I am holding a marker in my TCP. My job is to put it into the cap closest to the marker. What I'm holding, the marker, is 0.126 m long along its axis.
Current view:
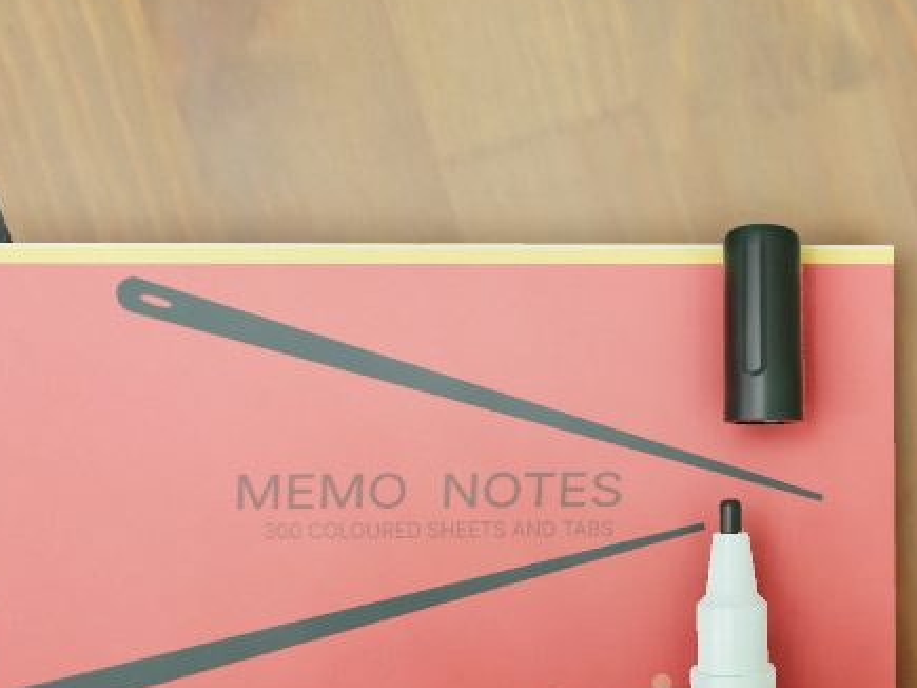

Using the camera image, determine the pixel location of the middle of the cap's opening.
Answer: (764, 422)
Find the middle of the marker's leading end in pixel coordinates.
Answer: (730, 498)
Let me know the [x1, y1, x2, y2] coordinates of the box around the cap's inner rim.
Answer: [731, 420, 797, 424]
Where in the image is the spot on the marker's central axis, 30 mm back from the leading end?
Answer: (732, 673)
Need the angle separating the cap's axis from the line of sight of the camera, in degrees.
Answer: 87°
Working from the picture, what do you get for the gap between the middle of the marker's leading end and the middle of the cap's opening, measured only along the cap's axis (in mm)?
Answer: 13.6 mm
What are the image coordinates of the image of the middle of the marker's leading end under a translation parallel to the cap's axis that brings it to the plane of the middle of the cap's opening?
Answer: (729, 420)
